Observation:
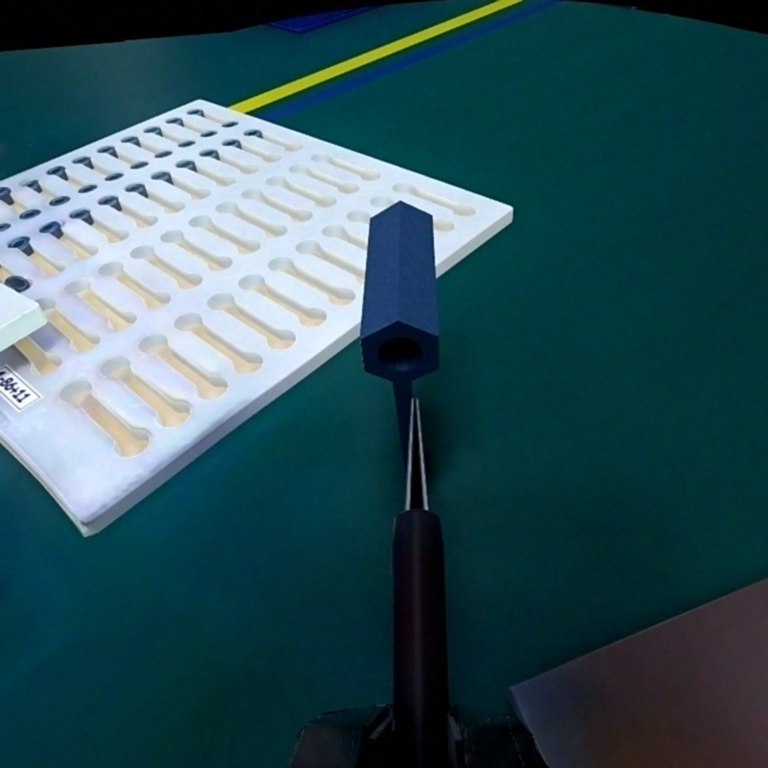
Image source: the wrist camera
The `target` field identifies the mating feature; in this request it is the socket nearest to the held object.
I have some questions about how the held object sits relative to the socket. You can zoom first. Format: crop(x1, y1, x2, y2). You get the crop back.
crop(260, 230, 570, 540)
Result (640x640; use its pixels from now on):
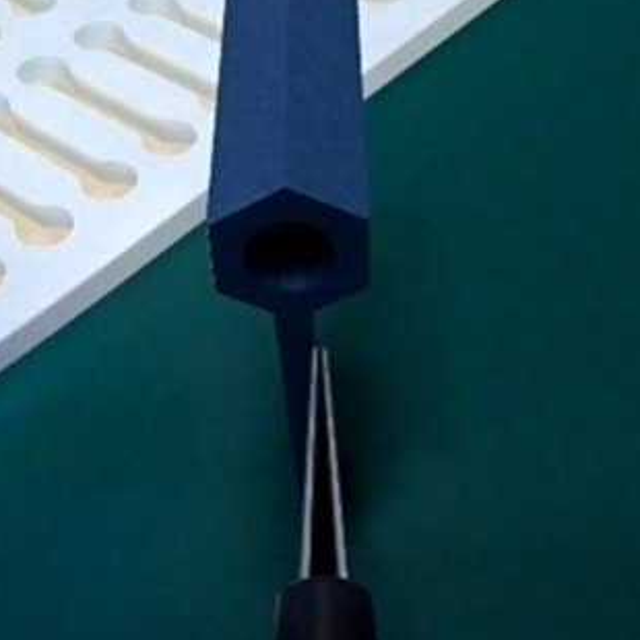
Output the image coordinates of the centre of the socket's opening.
[289, 257]
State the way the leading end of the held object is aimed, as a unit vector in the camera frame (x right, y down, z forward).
[0.01, -0.89, 0.45]
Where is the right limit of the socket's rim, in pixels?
[335, 257]
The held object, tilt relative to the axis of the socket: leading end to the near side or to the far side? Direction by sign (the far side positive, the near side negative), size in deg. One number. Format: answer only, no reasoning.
-18
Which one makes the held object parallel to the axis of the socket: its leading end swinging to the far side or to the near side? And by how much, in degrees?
18° to the far side
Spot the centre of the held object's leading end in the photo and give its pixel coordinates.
[320, 348]
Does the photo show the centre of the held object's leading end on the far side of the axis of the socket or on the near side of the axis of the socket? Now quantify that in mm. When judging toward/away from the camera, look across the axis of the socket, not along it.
0.7 mm to the near side
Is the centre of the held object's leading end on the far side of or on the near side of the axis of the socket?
Near side
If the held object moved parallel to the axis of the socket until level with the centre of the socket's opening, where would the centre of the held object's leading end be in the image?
[319, 252]
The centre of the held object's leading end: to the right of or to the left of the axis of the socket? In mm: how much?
3.0 mm right
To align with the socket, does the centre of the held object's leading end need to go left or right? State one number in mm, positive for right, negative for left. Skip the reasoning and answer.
-3.0
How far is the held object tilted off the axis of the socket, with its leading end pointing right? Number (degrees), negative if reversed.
-1
